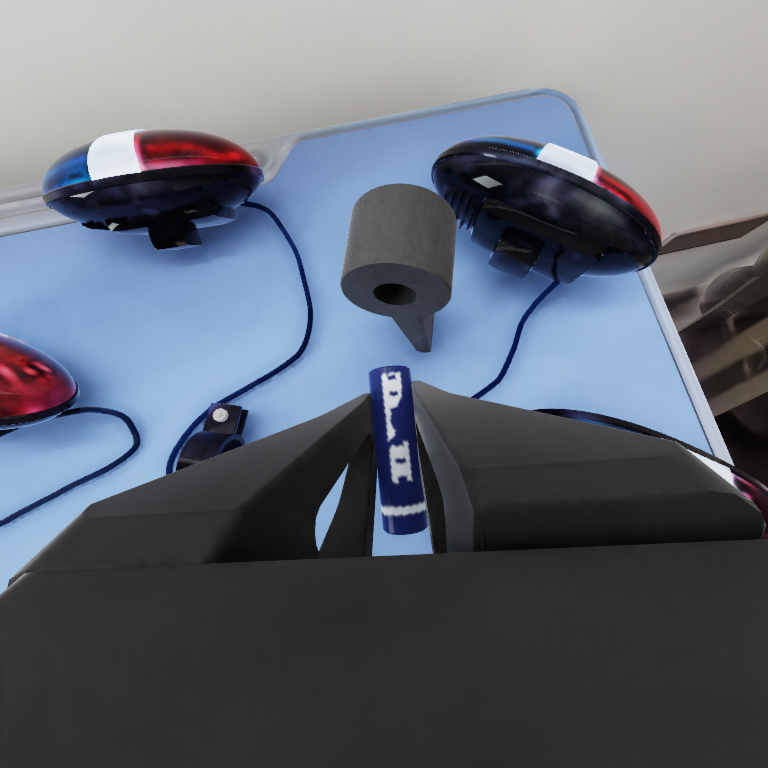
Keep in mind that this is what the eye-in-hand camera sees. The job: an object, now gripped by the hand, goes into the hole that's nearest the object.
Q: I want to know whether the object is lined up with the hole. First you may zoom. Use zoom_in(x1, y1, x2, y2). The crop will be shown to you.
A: zoom_in(270, 250, 590, 570)
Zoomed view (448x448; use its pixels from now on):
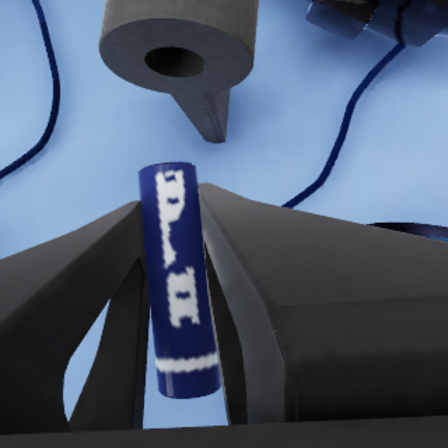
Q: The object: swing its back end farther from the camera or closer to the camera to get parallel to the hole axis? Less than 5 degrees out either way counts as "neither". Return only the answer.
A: neither
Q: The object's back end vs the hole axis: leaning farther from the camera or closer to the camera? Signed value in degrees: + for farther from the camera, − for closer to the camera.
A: 2
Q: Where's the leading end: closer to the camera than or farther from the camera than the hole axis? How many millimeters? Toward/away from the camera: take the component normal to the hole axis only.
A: 0.8 mm farther
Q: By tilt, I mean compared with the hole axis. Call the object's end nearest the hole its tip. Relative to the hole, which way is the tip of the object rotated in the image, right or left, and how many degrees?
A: Left, 13 degrees
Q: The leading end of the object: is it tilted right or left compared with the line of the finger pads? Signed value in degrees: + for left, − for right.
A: 1
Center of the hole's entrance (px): (175, 63)
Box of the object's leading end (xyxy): [136, 156, 195, 170]
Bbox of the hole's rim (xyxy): [144, 46, 206, 77]
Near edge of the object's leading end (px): (167, 157)
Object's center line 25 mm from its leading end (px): (177, 271)
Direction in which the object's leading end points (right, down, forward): [-0.10, -0.98, 0.16]
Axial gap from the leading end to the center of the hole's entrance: 25.5 mm
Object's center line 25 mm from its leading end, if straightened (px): (153, 271)
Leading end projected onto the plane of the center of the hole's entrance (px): (177, 65)
